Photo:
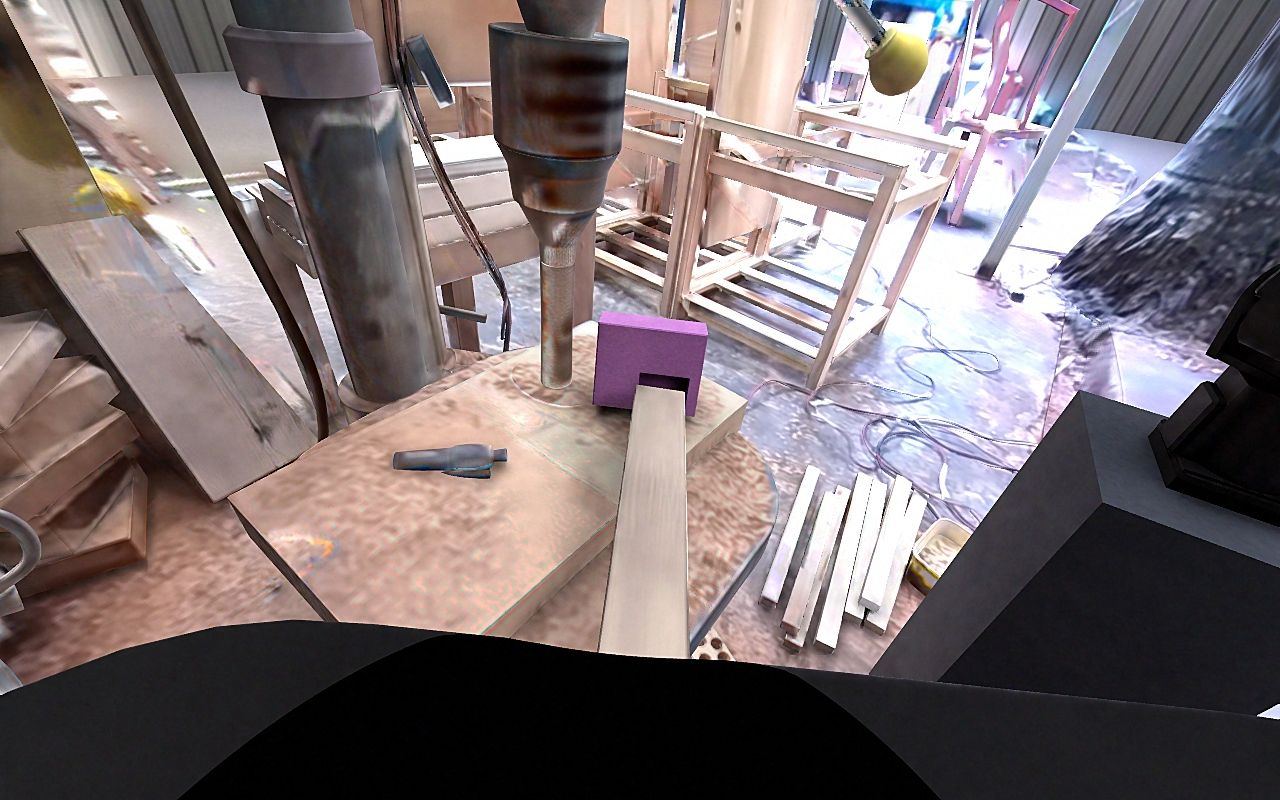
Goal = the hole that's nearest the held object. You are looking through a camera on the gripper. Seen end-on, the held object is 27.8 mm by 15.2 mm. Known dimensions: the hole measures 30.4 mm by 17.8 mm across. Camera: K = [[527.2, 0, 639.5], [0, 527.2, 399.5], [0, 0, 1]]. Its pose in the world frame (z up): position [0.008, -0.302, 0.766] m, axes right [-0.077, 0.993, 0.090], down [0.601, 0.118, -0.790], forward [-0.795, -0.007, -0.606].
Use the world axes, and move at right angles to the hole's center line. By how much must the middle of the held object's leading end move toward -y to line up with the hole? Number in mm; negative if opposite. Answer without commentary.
-2.5
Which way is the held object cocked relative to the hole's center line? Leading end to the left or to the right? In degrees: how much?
0°
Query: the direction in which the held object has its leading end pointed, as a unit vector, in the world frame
[-0.99, 0.00, -0.11]
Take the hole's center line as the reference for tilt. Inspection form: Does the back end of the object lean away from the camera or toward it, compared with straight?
The back end leans 6° away from the camera.
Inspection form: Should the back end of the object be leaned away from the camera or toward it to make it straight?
The back end should be leaned 6° toward the camera.
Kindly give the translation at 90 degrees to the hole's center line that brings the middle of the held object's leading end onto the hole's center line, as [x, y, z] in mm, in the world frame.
[0.6, 2.5, -2.6]
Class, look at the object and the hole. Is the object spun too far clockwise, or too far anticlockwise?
clockwise
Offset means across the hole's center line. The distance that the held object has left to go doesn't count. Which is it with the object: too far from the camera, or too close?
Too close to the camera, 2.9 mm.
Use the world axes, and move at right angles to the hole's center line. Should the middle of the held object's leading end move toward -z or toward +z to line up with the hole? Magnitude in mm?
-z, 2.6 mm
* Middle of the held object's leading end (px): [658, 399]
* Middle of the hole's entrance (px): [662, 388]
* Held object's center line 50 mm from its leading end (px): [654, 451]
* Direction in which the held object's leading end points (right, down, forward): [0.06, -0.51, 0.86]
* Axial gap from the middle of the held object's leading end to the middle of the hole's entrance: 21.3 mm
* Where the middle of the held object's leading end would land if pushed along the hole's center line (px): [659, 384]
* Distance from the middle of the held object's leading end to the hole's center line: 3.7 mm
